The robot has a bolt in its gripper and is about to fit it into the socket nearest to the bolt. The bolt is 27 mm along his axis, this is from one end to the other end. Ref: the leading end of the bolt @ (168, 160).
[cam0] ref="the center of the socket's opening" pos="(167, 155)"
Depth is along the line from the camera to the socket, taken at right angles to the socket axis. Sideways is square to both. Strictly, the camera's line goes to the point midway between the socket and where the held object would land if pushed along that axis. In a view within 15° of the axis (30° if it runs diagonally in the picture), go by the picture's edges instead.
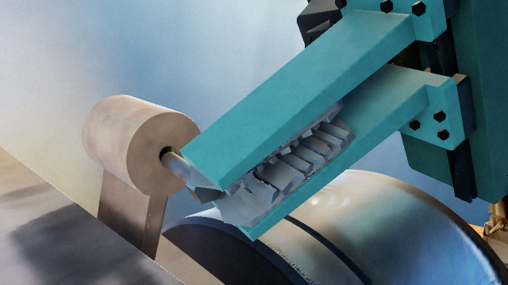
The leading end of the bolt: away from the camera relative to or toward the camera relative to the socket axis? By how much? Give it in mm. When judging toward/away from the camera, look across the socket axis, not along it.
Toward, 2.4 mm
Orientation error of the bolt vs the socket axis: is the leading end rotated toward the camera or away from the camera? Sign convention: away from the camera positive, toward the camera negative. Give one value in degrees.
+2
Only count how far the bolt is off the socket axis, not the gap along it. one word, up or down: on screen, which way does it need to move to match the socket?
up
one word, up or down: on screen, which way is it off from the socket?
down
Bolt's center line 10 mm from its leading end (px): (182, 169)
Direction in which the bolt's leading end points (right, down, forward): [-0.60, -0.27, 0.75]
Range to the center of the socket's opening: 16.1 cm
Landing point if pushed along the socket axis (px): (160, 155)
